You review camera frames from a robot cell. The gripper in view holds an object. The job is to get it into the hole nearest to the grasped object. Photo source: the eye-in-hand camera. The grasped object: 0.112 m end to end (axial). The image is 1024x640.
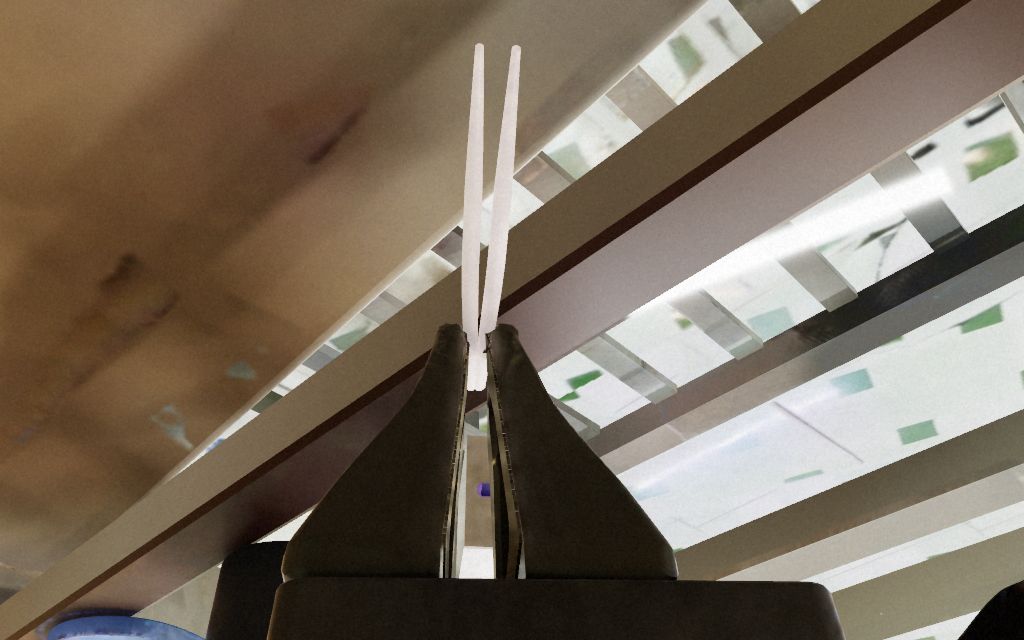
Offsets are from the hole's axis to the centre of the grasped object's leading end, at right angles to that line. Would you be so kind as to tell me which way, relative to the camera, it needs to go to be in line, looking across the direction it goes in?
Away from the camera
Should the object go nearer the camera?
No
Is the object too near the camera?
Yes
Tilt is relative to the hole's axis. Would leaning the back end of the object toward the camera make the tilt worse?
Yes
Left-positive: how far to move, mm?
-8 mm
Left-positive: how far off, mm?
8 mm
